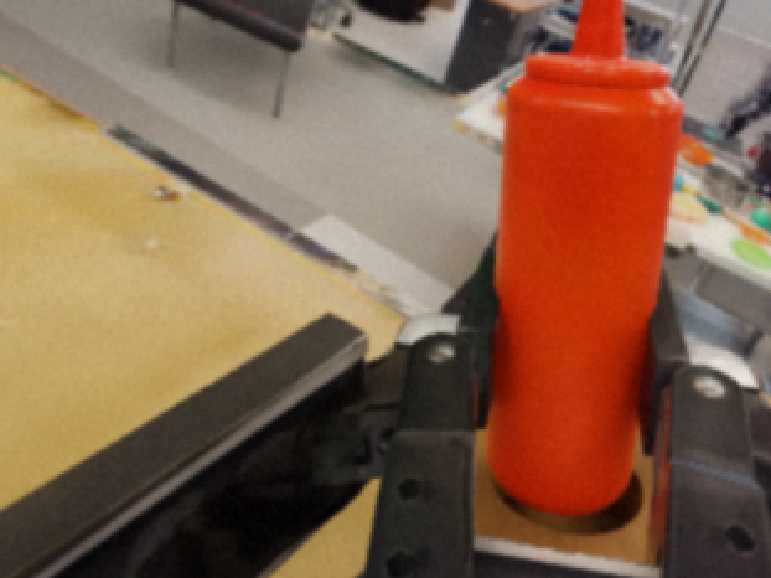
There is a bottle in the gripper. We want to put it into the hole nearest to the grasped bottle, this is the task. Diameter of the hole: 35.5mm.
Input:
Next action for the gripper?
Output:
Swing the bottle's rear end 9 degrees to the far side, pivoting on its leading end. Move the bottle 2.3 mm right. Then push it straight in.
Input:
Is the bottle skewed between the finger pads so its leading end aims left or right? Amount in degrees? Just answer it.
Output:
0 degrees
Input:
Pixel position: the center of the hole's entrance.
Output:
[565, 476]
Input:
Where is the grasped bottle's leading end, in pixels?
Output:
[557, 459]
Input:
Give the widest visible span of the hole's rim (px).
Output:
158 px
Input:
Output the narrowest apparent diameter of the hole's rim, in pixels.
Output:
98 px
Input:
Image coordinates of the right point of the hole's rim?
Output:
[643, 493]
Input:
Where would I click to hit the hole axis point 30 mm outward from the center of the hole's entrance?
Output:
[580, 352]
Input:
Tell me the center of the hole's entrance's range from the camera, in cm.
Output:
15.5 cm
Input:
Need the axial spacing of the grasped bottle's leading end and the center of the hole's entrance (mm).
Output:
3.7 mm
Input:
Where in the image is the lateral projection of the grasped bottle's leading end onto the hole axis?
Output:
[567, 461]
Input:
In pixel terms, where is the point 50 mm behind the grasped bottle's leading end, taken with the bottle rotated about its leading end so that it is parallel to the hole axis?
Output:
[582, 248]
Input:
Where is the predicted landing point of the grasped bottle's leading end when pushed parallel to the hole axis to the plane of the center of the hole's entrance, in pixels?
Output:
[555, 474]
